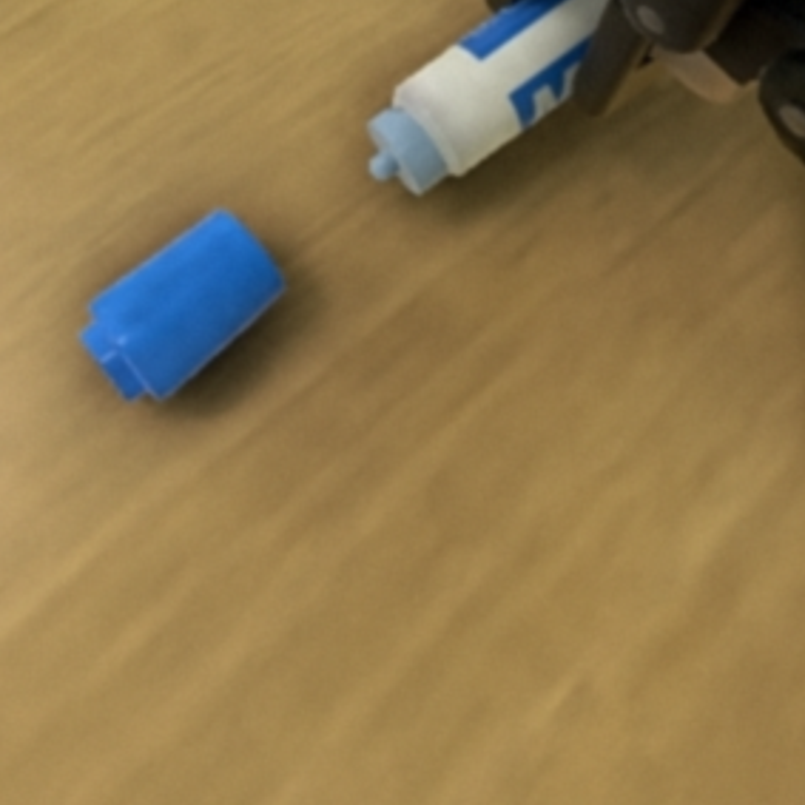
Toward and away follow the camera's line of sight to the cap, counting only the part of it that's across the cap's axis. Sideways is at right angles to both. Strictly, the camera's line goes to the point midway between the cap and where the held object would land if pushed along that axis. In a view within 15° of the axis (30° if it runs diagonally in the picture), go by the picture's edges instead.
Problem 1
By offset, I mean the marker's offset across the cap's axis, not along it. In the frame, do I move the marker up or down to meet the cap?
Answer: up
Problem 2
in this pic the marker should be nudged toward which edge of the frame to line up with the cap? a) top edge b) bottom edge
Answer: a
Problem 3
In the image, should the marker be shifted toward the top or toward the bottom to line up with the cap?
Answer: Toward the top
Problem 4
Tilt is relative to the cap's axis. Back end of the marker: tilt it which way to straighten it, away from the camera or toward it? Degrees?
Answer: Away from the camera, 11°
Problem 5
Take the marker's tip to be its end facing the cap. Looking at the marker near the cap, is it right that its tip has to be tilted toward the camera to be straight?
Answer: Yes
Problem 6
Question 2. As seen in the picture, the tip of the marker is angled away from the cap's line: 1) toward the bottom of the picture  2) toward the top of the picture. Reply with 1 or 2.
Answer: 2
